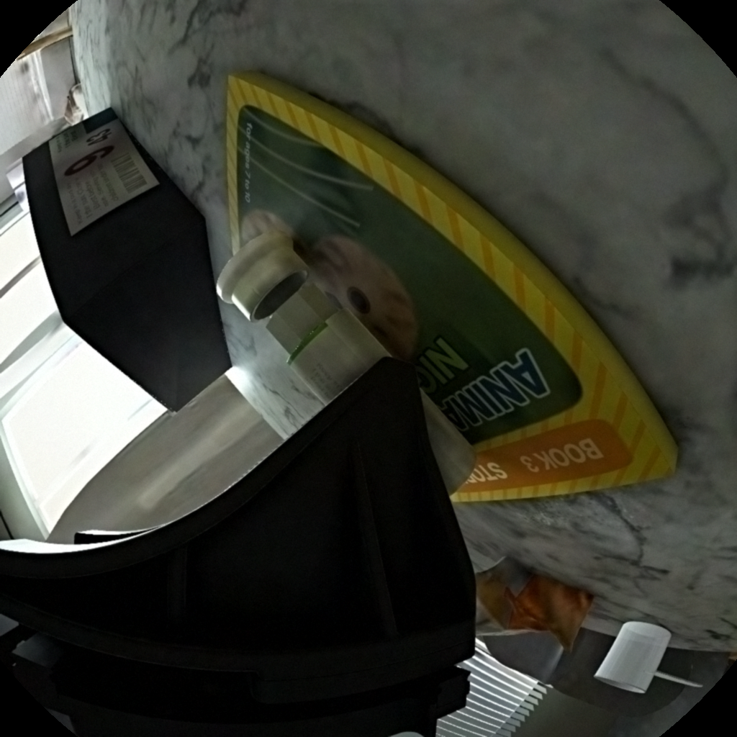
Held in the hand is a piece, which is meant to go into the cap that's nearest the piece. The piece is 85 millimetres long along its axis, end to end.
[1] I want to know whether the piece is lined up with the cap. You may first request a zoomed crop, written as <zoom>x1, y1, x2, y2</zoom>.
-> <zoom>210, 230, 380, 400</zoom>
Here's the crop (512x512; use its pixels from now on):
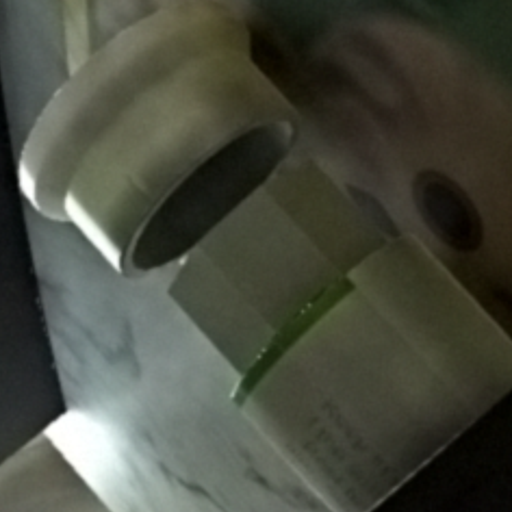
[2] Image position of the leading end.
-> (245, 231)
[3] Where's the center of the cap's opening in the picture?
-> (213, 196)
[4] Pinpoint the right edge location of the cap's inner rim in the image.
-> (291, 126)
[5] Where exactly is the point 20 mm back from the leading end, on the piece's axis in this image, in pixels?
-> (357, 356)
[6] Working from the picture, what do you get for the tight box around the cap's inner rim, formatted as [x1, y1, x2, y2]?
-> [132, 120, 291, 269]
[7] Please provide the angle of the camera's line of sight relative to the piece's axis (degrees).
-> 76
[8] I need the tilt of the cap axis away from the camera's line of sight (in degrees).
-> 74
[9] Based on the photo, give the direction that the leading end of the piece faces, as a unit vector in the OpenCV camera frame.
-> [-0.67, -0.74, -0.05]
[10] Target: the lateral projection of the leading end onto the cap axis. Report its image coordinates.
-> (247, 234)
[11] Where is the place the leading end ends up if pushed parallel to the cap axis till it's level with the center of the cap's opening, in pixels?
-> (210, 193)
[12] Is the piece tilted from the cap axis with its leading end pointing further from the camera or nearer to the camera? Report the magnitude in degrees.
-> 1° further
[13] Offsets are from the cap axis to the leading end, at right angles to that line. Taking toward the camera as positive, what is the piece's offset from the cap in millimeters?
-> 1.7 mm
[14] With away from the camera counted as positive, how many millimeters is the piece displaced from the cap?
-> -1.7 mm
